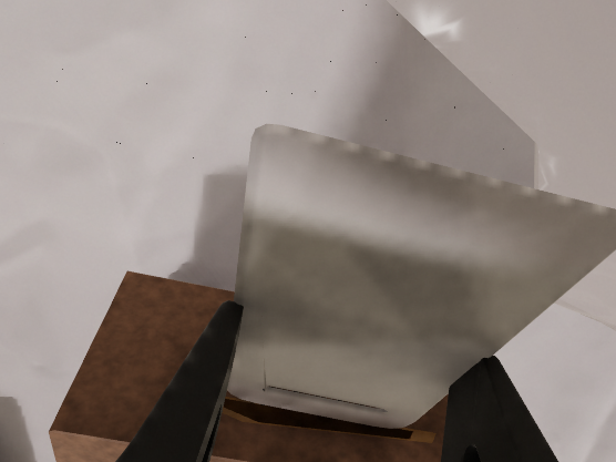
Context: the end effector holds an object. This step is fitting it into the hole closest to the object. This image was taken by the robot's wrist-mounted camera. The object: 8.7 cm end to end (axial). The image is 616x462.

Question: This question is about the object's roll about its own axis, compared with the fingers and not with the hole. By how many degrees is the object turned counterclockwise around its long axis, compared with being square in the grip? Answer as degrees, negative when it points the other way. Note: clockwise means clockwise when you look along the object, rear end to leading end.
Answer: -1
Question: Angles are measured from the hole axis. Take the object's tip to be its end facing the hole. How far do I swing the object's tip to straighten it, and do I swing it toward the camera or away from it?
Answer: 15°, toward the camera
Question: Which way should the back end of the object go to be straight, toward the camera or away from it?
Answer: Away from the camera, by 15°.
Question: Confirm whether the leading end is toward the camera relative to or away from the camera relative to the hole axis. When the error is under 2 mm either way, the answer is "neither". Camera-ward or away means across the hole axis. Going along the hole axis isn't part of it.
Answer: neither
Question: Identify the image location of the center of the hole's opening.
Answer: (318, 423)
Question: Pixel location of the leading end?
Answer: (315, 414)
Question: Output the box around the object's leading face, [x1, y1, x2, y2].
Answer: [240, 398, 387, 430]
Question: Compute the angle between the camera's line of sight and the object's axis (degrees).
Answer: 19 degrees
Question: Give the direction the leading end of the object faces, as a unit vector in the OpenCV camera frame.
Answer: [-0.21, 0.49, 0.84]
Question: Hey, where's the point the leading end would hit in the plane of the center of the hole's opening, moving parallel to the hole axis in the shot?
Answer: (312, 420)
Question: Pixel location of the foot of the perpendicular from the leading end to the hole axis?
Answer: (320, 417)
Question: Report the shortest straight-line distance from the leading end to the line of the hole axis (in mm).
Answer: 2 mm
